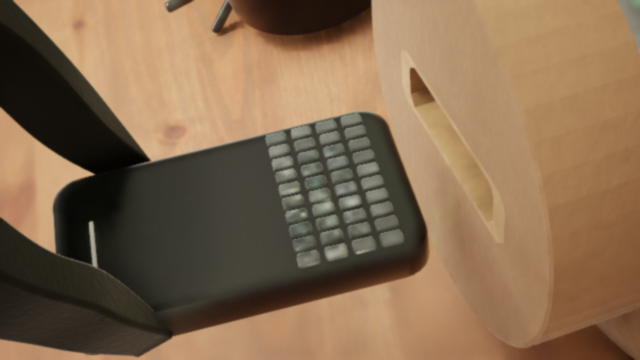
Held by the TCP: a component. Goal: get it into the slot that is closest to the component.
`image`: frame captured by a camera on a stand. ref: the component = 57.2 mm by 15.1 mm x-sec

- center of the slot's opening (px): (449, 141)
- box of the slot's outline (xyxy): [410, 67, 493, 222]
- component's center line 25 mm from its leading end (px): (322, 204)
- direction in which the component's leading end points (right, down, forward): [0.97, -0.24, 0.05]
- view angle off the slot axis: 73°
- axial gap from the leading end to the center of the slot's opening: 17 mm
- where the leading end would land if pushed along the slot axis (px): (465, 165)
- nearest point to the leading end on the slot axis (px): (393, 159)
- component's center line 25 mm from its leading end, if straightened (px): (325, 210)

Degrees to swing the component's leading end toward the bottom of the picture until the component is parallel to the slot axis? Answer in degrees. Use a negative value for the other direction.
-4

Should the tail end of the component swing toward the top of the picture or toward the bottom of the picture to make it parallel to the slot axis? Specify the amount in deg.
4° down

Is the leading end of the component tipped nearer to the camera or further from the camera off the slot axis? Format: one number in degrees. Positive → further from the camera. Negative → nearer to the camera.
-7

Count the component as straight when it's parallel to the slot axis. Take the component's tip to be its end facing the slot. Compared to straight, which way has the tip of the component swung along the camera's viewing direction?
Toward the camera

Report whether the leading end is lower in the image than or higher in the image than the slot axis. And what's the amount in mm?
8 mm lower

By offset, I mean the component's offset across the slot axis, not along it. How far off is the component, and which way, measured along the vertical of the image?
8 mm toward the bottom

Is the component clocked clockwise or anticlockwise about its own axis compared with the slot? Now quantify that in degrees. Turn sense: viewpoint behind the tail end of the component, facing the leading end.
0°

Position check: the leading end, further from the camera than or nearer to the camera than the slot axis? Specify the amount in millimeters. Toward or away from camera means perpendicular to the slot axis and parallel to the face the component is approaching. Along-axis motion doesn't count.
8 mm nearer

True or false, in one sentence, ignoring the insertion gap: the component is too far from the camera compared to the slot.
False, it is not too far from the camera.
